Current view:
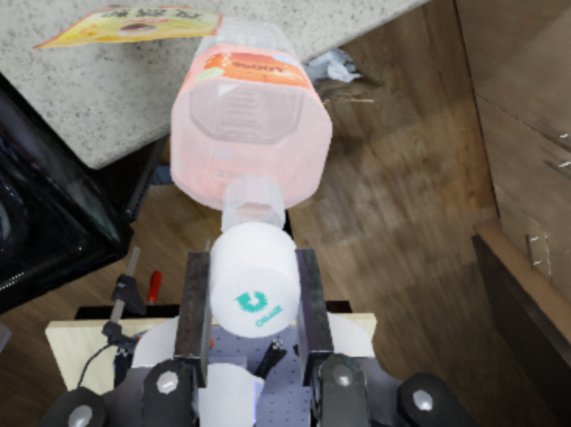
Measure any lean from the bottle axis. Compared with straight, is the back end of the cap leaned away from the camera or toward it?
Toward the camera
